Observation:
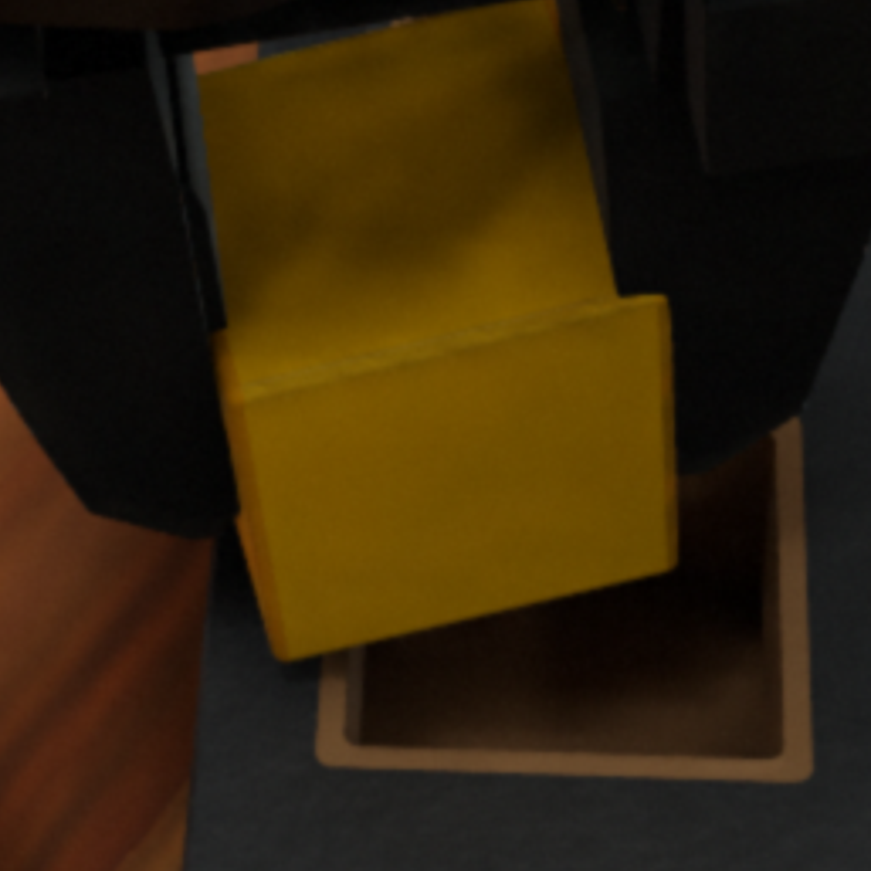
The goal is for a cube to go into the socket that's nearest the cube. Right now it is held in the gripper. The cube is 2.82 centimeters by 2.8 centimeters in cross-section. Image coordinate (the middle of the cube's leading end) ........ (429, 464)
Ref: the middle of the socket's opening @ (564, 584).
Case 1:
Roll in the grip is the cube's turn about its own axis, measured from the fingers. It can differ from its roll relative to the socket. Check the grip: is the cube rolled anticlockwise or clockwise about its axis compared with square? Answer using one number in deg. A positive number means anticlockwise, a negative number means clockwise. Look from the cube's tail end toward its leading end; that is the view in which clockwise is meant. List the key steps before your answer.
Across its leading end, its midline runs from (232, 512) to (626, 416)
Square in the fingers, that would run from (229, 493) to (632, 435)
So it's rolled about 7° anticlockwise
So: 7
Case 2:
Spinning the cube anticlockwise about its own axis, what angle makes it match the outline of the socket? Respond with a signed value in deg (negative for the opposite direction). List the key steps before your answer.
Across its leading end, its midline runs from (232, 512) to (626, 416)
Matched to the socket, that would run from (228, 468) to (634, 460)
So it's rolled about 16° anticlockwise
So: -16
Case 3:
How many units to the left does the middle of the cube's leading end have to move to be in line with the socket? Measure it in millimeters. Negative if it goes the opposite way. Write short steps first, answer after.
Leading end at (429, 464), socket at (564, 584)
Gap along the axis ≈ 4.0 mm
Pushed straight in, it lands at (429, 501)
Its miss has a component of 135.2 px to the left
Scale that way ≈ 14.59 px/mm
Offset = 135.2 / 14.59 = 9.3 mm
So: -9.3
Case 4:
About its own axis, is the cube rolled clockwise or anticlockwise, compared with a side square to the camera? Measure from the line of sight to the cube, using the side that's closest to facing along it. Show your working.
Across its leading end, its midline runs from (232, 512) to (626, 416)
Square to the camera, that would run from (228, 488) to (633, 440)
So it's rolled about 9° anticlockwise
So: Anticlockwise
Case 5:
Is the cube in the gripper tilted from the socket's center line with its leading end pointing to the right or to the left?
Right
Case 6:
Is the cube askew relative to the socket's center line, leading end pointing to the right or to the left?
Right
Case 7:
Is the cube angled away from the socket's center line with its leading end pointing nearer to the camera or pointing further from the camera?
Further
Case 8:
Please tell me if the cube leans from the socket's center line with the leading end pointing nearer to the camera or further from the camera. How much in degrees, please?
Further, 4°
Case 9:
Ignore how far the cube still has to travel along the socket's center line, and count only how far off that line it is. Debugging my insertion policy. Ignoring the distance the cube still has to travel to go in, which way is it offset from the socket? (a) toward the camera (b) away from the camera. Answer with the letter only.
b
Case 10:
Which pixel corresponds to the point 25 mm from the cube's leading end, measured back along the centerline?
(400, 230)
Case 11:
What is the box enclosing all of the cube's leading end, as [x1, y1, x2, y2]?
[191, 270, 685, 671]
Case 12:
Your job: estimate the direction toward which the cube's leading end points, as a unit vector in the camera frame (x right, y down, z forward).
[0.20, 0.62, 0.76]
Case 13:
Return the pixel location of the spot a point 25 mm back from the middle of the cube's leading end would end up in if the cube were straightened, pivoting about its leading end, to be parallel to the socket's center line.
(423, 210)
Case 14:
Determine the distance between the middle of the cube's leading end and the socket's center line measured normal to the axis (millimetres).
11.8 mm
